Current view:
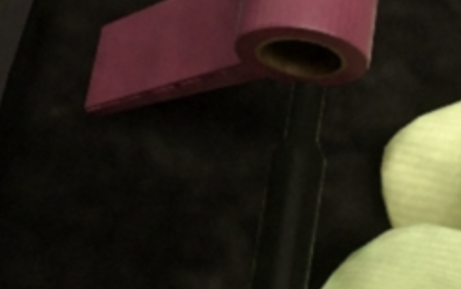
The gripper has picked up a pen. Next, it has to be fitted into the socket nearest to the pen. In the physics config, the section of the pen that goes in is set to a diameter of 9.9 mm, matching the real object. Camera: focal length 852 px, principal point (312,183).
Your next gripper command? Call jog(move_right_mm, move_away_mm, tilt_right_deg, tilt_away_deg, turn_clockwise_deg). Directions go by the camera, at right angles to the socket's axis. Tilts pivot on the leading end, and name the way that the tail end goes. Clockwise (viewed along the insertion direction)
jog(-2.2, -1.4, 0, -8, 0)
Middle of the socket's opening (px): (301,58)
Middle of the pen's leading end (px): (309,86)
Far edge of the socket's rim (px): (298,74)
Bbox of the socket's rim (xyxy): [260, 39, 342, 75]
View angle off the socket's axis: 66 deg
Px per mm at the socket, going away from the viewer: 2.3
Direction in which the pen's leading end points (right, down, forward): [0.15, -0.98, 0.14]
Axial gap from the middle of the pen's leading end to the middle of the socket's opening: 4.6 mm
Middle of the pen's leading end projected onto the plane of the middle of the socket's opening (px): (312,63)
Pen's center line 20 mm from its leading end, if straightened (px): (293,191)
